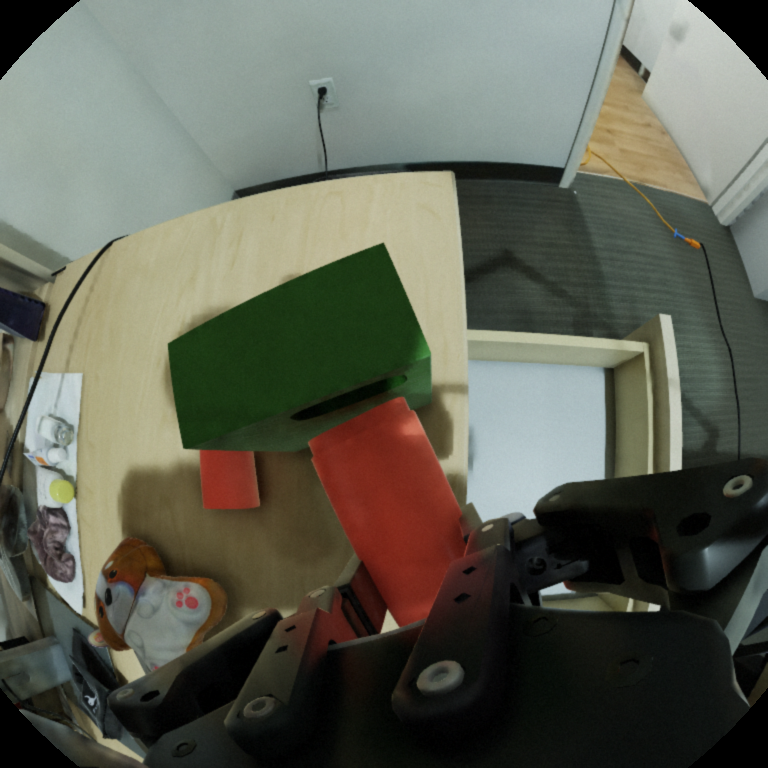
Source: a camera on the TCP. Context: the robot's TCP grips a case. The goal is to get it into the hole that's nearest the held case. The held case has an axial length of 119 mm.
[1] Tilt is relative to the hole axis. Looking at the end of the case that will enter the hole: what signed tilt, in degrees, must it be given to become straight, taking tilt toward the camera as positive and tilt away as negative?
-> 2°
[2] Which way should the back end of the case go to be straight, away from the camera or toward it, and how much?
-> Away from the camera, 2 degrees.
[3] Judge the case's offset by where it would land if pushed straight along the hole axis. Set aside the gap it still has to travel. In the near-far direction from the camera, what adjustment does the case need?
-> Move it nearer the camera.
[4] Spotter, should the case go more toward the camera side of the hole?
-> Yes
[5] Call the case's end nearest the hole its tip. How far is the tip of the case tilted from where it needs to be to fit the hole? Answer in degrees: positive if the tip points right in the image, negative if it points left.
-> -6°
